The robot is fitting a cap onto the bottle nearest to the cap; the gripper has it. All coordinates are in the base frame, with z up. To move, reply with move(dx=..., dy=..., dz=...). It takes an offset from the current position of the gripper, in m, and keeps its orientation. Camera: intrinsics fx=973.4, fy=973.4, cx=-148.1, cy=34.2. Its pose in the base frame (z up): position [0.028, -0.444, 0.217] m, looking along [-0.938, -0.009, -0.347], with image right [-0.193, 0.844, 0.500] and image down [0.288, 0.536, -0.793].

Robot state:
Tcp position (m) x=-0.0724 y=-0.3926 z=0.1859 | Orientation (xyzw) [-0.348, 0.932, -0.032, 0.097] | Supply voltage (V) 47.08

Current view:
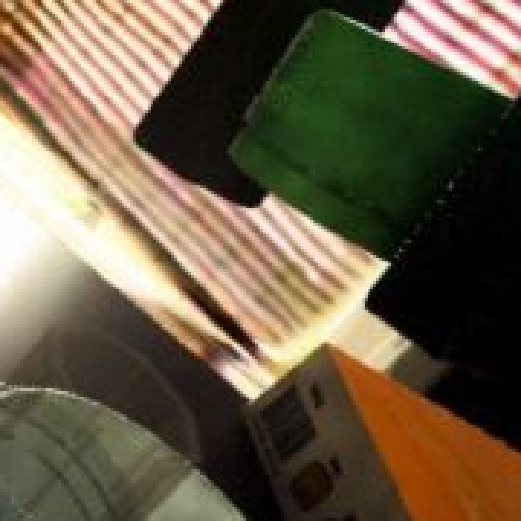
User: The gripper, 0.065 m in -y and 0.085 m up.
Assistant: move(dx=0.0000, dy=-0.0650, dz=0.0850)
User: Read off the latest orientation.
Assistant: [-0.348, 0.932, -0.032, 0.097]
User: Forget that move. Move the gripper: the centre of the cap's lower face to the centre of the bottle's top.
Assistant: move(dx=0.0051, dy=-0.0068, dz=-0.0290)
